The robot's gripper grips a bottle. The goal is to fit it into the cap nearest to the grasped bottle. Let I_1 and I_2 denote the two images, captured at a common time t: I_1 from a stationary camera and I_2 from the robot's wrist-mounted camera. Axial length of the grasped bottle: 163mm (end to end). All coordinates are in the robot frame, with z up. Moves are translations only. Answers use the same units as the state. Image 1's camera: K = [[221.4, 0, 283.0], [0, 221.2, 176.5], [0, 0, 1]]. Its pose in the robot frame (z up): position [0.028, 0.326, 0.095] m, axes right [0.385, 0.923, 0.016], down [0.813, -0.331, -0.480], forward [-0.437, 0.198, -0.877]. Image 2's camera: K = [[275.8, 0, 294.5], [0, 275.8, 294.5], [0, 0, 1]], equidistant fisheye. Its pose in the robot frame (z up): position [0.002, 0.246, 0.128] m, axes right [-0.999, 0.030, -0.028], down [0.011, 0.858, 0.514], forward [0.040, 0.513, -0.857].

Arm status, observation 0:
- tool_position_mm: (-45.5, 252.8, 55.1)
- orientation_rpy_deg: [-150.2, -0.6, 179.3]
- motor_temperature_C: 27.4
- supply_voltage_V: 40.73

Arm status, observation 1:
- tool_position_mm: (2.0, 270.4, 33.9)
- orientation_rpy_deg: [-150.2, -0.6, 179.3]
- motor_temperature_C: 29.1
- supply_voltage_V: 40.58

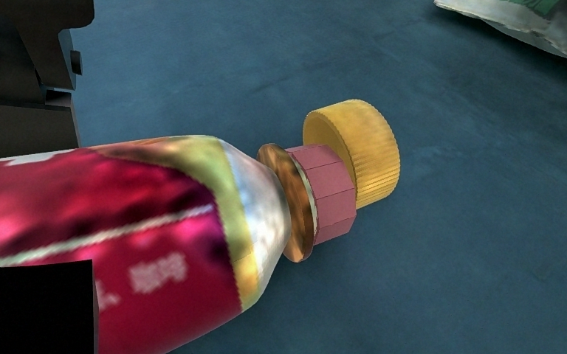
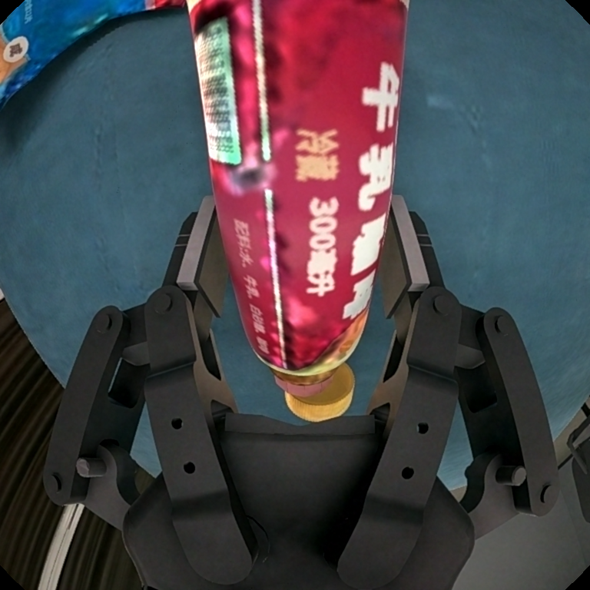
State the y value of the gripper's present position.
270.4 mm
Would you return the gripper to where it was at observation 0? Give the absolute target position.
(-45.5, 252.8, 55.1)
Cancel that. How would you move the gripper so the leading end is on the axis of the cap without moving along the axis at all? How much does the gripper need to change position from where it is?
(-8.4, 0.0, 1.8)
